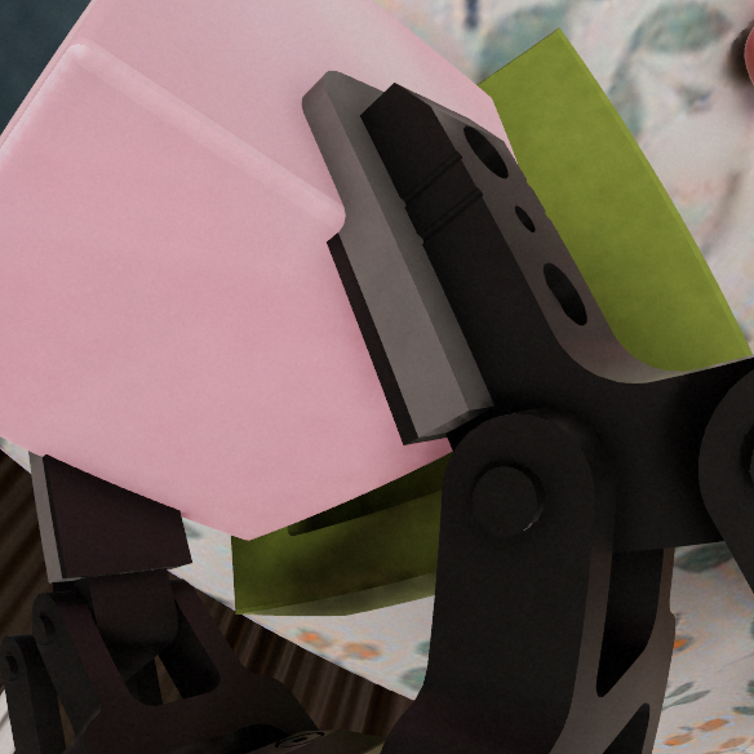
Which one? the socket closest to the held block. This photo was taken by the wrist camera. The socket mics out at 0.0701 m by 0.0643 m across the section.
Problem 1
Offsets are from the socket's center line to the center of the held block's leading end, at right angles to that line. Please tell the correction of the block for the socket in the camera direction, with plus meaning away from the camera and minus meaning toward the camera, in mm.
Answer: +8 mm
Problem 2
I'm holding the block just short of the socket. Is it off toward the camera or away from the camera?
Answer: It's off toward the camera.
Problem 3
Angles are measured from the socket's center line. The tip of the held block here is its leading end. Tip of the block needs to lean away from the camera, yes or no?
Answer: Yes
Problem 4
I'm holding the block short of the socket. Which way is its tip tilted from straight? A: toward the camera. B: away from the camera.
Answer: A
